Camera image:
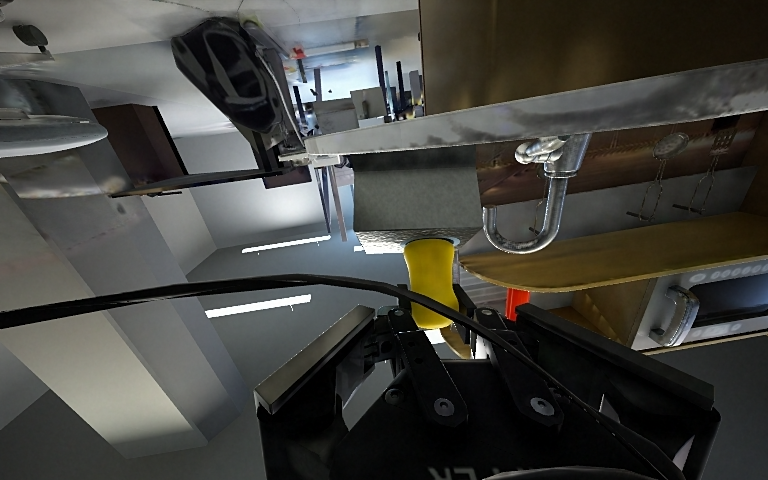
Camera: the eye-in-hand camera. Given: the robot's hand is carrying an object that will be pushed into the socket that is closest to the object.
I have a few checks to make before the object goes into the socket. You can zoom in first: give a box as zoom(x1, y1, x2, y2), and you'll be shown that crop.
zoom(350, 200, 520, 370)
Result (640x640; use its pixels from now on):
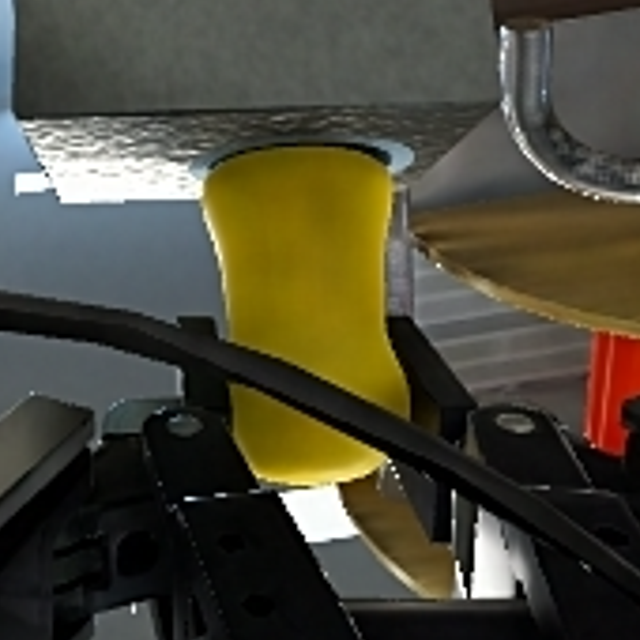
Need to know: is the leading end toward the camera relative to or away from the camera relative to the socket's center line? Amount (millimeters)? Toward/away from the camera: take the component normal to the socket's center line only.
Unclear from this view: probably between 16 mm toward and 4 mm toward. A closer look or another angle would help.
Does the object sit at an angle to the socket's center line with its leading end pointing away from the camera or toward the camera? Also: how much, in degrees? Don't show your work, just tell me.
5° away
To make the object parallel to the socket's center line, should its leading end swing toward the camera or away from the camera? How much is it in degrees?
5° toward
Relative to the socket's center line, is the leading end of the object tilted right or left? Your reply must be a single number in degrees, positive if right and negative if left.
0
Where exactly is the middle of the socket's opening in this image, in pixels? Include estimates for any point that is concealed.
[298, 166]
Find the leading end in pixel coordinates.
[292, 174]
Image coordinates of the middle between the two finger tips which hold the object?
[290, 356]
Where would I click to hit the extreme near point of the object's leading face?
[290, 142]
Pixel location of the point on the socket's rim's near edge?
[296, 141]
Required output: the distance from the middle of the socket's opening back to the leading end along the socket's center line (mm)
3
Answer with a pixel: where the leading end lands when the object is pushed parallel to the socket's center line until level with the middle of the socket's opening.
[291, 157]
